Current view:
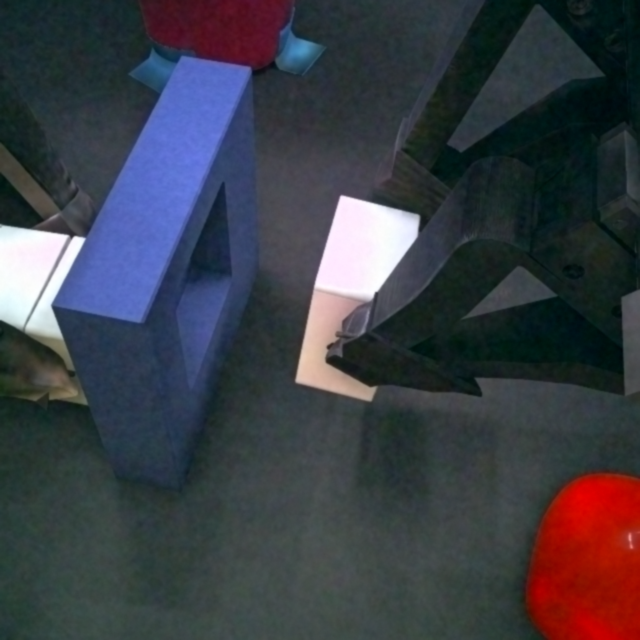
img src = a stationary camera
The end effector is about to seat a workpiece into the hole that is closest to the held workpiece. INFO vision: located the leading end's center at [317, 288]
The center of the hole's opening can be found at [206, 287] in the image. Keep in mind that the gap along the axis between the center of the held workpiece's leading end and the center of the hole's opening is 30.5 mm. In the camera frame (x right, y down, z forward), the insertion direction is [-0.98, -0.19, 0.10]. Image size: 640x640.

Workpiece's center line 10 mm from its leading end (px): [355, 297]
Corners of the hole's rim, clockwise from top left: [224, 175], [232, 279], [190, 395], [173, 298]
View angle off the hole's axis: 76 deg
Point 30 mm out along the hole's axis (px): [314, 308]
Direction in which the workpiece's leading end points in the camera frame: [-0.97, -0.24, 0.02]
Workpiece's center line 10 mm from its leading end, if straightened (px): [355, 295]
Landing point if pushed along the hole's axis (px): [204, 267]
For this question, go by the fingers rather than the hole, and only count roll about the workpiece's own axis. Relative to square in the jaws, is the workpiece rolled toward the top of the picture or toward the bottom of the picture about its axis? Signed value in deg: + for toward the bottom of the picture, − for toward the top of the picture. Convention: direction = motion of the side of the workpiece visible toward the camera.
-9
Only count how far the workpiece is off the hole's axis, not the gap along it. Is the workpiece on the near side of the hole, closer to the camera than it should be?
Yes
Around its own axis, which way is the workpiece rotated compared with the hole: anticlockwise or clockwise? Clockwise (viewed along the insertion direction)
Clockwise
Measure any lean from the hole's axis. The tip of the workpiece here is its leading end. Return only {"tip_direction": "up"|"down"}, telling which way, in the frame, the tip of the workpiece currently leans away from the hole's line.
{"tip_direction": "up"}
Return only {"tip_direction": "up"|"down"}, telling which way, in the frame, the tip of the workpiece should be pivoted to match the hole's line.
{"tip_direction": "down"}
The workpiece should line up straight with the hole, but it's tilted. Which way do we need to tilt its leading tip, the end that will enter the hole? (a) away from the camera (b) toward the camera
a
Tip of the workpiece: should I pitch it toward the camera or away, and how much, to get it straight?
Away, 4°
